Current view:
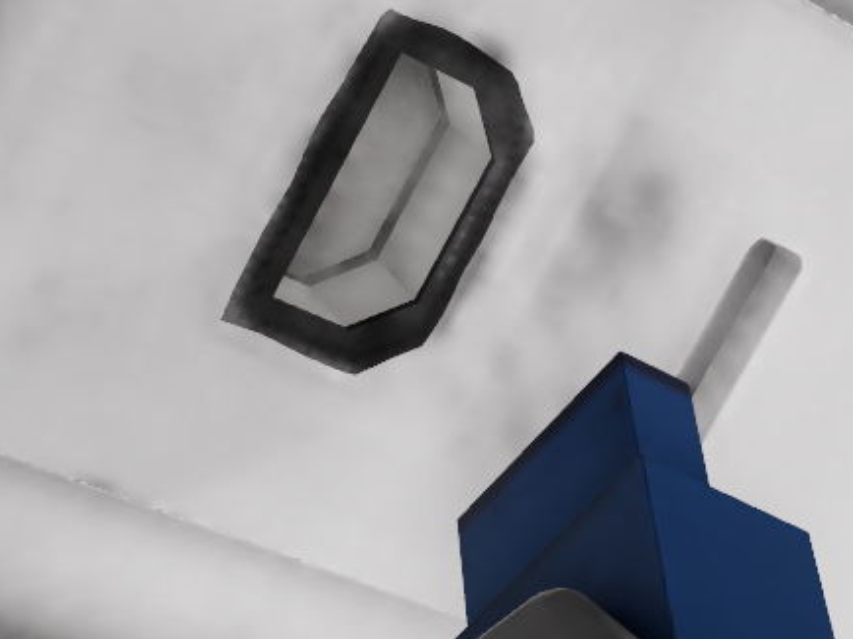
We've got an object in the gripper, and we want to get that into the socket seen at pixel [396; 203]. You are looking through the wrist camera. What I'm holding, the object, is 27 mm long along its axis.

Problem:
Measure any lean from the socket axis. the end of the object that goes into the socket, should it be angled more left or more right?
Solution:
left

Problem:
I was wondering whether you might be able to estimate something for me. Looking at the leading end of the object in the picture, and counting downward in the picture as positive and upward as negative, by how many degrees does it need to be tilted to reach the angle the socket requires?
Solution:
+19.1°

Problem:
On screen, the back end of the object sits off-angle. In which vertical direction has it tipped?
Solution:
Down

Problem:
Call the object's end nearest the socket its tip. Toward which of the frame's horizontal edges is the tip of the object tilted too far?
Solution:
Toward the top edge

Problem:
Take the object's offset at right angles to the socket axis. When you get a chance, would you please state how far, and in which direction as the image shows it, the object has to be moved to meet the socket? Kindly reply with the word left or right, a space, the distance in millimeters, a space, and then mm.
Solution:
left 4.6 mm

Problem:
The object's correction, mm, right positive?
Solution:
-4.6 mm

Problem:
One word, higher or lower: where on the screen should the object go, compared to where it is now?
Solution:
higher

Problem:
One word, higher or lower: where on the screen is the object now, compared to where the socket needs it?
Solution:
lower
